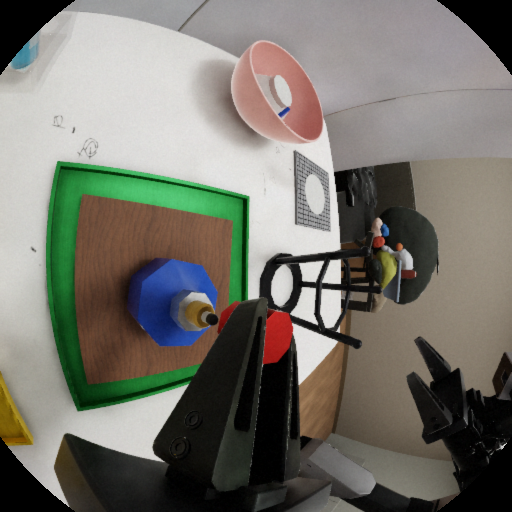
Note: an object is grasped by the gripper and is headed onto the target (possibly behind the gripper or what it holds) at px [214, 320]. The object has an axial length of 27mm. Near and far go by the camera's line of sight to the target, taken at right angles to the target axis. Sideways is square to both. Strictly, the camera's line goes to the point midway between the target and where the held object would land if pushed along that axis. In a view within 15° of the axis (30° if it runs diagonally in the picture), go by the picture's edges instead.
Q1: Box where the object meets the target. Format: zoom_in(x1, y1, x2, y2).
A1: zoom_in(180, 260, 280, 360)
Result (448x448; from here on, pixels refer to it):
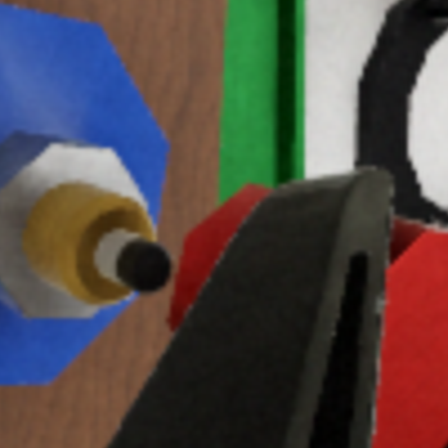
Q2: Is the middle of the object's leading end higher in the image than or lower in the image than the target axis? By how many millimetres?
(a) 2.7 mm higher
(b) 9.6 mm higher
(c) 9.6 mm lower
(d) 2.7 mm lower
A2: a
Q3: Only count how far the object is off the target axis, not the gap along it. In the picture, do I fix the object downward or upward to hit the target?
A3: Fix it downward in the picture.
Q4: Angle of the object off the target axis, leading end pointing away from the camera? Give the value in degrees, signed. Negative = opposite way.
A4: 2
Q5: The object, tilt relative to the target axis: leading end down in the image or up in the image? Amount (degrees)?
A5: 1 deg up
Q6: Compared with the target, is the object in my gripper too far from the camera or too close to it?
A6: It's too far from the camera.
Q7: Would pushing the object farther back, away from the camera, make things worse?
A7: Yes
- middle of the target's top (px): (155, 271)
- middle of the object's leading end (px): (255, 287)
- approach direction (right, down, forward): [-0.72, -0.02, 0.69]
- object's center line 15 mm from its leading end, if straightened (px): (349, 320)
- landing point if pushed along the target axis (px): (172, 255)
